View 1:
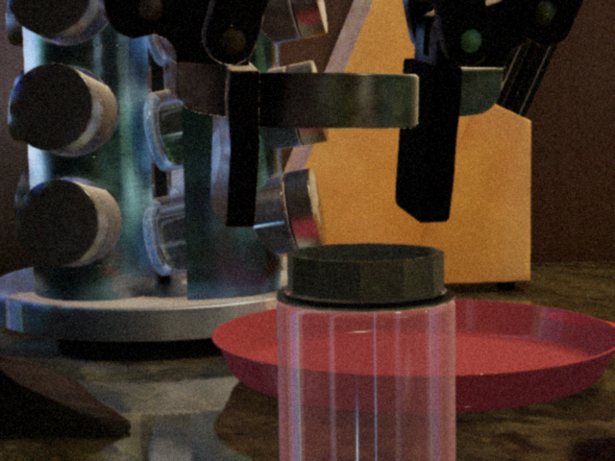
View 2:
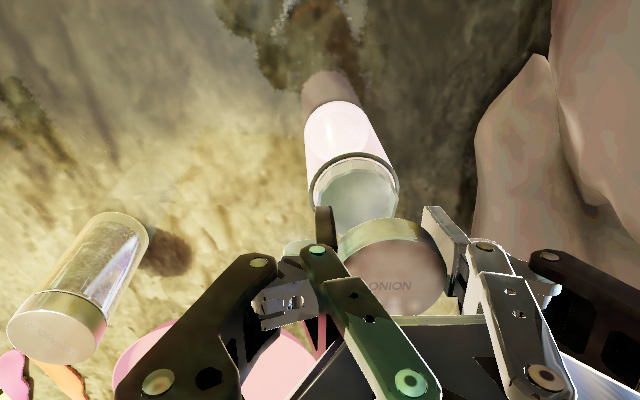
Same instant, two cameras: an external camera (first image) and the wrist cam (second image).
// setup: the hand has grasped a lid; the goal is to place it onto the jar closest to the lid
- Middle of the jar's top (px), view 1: (364, 251)
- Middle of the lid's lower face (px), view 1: (328, 126)
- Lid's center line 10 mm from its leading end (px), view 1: (328, 85)
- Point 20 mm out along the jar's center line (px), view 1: (363, 168)
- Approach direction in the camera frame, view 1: [0.02, 0.99, 0.10]
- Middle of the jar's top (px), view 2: (357, 205)
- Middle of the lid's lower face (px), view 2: (383, 262)
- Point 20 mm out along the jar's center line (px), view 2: (364, 231)
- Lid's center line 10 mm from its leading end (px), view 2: (388, 280)
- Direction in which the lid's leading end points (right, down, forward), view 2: [-0.05, -0.51, 0.86]
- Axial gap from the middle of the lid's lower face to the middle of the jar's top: 30.0 mm
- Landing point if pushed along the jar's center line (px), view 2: (369, 220)
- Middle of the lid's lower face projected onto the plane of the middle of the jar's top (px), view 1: (330, 249)
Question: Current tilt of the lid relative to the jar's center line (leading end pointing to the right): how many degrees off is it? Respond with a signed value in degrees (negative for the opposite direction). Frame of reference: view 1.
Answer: -1.2
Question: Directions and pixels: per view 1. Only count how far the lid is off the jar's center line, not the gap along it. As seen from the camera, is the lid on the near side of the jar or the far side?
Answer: far
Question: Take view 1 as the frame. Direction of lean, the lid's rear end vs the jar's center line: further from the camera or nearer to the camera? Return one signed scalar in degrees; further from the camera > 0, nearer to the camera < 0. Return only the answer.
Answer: -0.1
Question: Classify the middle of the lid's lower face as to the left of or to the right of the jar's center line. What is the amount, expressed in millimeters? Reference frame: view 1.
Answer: Left, 8.4 mm
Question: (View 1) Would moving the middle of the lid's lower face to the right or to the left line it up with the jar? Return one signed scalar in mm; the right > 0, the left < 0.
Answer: +8.4
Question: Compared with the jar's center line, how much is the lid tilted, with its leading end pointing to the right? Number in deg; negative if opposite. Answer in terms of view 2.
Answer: +1.0
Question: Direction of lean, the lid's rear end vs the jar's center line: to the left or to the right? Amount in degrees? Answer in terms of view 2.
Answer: Left, 1.0 degrees
